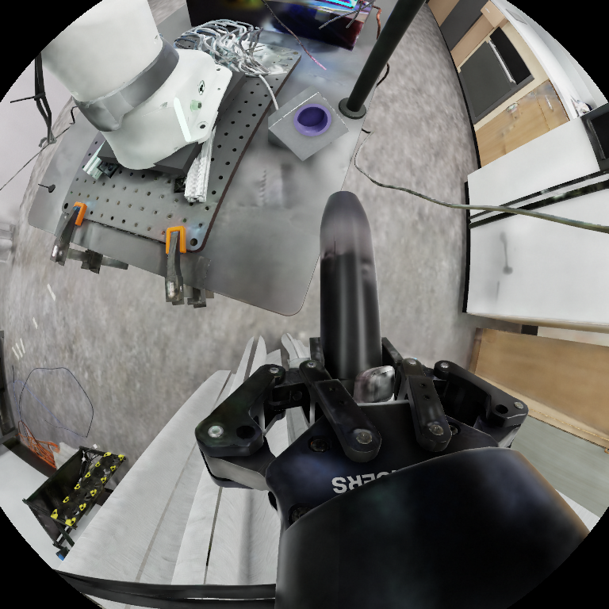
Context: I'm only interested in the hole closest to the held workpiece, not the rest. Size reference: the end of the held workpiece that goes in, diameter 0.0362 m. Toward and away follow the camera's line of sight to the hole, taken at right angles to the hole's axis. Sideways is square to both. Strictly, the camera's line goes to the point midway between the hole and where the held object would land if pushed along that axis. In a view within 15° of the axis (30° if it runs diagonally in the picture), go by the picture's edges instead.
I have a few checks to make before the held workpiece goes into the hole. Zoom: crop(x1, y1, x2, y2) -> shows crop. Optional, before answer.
crop(200, 10, 560, 370)
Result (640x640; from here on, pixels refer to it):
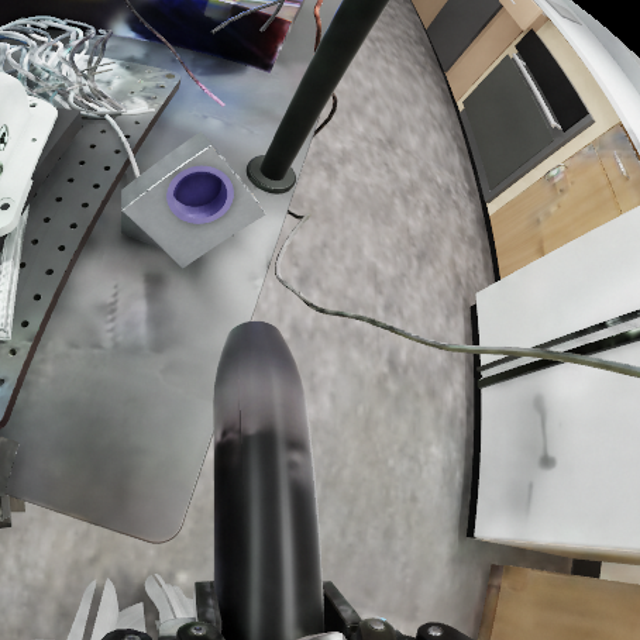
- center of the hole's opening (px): (200, 195)
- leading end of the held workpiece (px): (254, 336)
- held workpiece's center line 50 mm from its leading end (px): (261, 431)
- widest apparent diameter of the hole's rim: 54 px
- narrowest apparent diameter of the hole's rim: 46 px
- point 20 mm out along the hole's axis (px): (204, 205)
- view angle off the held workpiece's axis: 50 degrees
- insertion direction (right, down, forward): [-0.11, -0.88, 0.46]
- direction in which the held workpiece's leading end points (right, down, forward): [0.02, -0.96, 0.29]
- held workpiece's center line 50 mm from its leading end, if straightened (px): (280, 417)
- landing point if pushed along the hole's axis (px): (206, 210)
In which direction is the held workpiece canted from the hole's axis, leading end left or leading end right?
right
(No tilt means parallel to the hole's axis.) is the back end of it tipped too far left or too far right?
left
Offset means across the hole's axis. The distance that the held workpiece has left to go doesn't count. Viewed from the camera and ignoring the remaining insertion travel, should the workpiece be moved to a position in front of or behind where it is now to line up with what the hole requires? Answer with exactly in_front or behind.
in_front
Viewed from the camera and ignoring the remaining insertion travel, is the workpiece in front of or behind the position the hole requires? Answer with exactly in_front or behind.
behind
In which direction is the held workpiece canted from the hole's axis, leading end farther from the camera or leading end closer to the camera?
closer
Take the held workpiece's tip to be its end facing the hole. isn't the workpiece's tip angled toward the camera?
yes
